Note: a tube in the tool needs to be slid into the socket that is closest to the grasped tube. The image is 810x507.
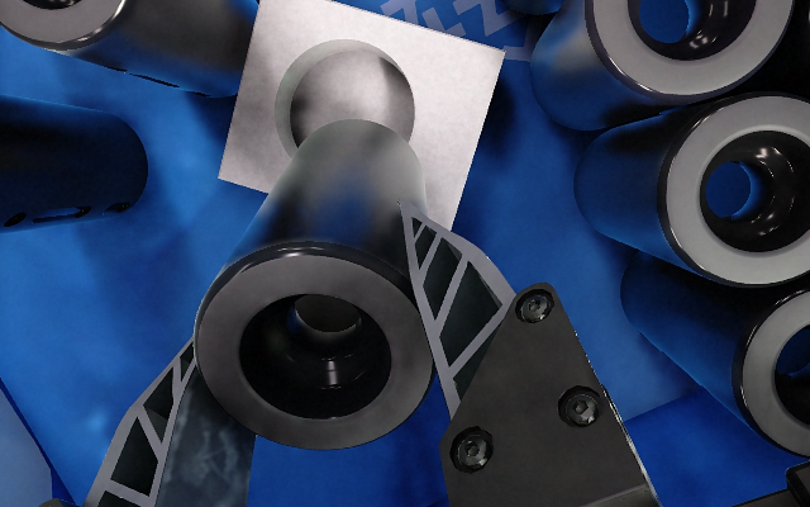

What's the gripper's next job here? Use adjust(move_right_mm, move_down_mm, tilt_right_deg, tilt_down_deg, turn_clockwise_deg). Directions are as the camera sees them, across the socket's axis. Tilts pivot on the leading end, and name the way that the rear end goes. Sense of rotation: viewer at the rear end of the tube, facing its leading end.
adjust(-6.1, -28.3, -4, -17, 0)
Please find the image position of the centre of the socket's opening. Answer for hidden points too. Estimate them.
(344, 113)
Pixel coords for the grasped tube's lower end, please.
(356, 186)
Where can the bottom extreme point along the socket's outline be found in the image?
(345, 184)
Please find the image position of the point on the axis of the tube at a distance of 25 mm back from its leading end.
(351, 210)
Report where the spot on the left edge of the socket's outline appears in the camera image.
(274, 113)
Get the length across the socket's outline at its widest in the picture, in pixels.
146
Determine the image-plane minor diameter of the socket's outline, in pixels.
139
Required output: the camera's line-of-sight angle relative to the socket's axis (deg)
12
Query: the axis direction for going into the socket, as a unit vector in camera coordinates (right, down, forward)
[0.08, -0.14, 0.99]
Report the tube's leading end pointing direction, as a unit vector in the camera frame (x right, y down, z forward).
[0.00, -0.43, 0.90]
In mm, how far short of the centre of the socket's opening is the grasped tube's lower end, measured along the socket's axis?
Unclear when looking along the axis: about 3 to 28 mm. A look from the side would help.
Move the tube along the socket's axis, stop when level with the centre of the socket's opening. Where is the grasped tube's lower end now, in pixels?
(360, 186)
